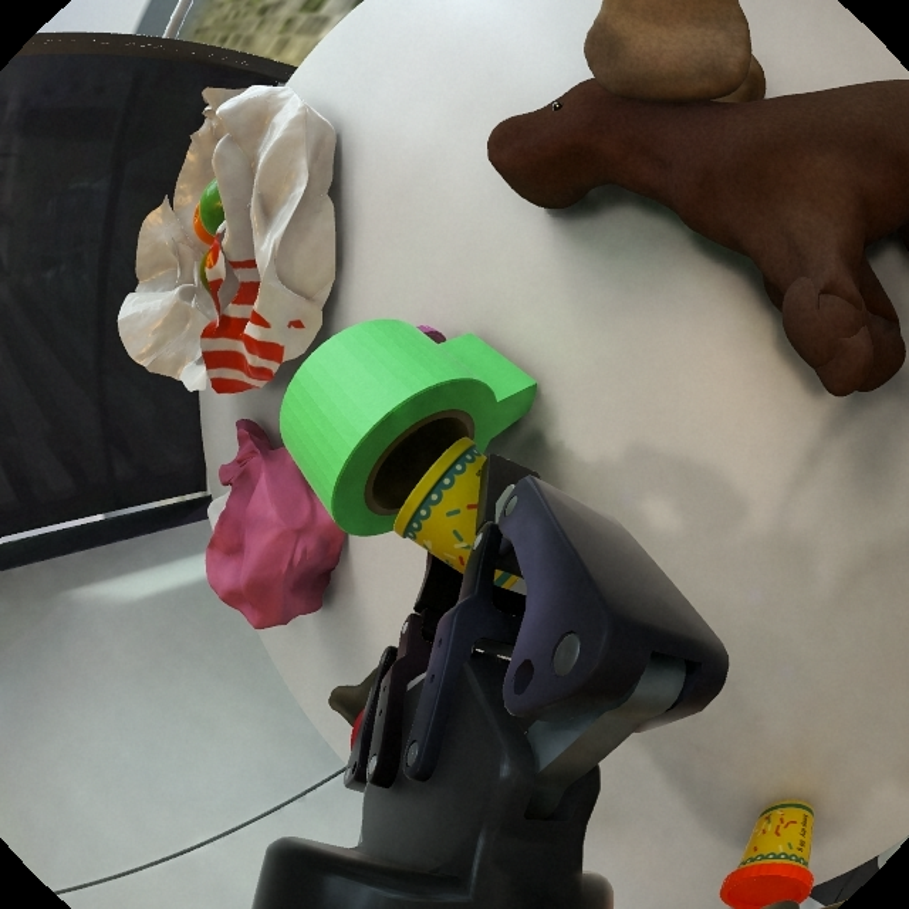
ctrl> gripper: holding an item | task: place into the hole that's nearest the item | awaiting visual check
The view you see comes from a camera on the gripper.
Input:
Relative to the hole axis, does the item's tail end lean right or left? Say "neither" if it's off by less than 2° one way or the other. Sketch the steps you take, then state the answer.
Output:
Leading end at (431, 484)
20 mm back along its center line: (471, 516)
If it were straight, that would be at (464, 520)
The difference has a component of 8.6 px right
At about 2.64 px/mm, that's 8.6 / 2.64 = 3.3 mm
Its tail end leans asin(3.3 / 20) = 9° that way, so its leading end points left
=> right
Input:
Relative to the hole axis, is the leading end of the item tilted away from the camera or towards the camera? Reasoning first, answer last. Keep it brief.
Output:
If it were straight, the item would be seen about 65° from end-on
It's seen about 80° from end-on
Its tail end leans 80 - 65 = 15° away from the camera, so its leading end points towards the camera
=> towards
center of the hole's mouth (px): (422, 466)
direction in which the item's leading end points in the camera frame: [-0.79, -0.60, 0.17]
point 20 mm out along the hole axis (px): (454, 500)
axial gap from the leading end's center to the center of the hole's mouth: 8.6 mm
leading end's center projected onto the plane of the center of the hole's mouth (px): (418, 470)
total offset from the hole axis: 2.5 mm
